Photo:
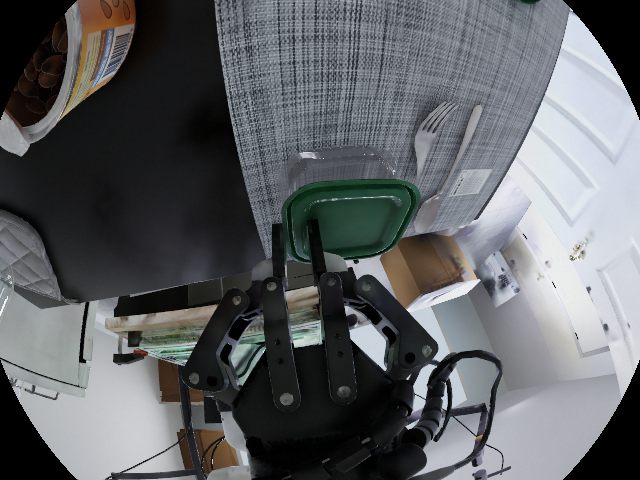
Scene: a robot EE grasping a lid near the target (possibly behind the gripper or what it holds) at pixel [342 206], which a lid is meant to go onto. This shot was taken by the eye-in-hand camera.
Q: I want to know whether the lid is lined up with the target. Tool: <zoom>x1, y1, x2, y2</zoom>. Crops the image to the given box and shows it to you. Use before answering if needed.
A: <zoom>240, 110, 470, 340</zoom>
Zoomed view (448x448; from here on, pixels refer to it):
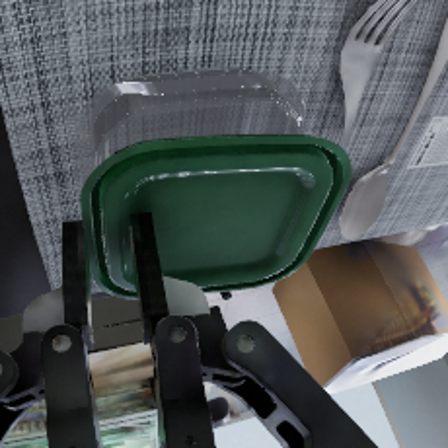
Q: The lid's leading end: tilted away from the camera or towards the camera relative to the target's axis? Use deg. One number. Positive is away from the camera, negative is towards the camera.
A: 0.0
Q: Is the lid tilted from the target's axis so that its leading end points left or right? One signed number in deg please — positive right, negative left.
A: +6.8
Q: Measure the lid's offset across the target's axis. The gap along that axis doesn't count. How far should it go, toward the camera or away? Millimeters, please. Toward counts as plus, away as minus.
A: -6.9 mm
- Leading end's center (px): (211, 222)
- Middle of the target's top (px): (200, 187)
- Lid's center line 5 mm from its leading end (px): (214, 233)
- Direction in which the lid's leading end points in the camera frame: [-0.13, -0.83, 0.55]
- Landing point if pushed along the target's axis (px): (192, 177)
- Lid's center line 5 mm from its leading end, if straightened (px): (216, 233)
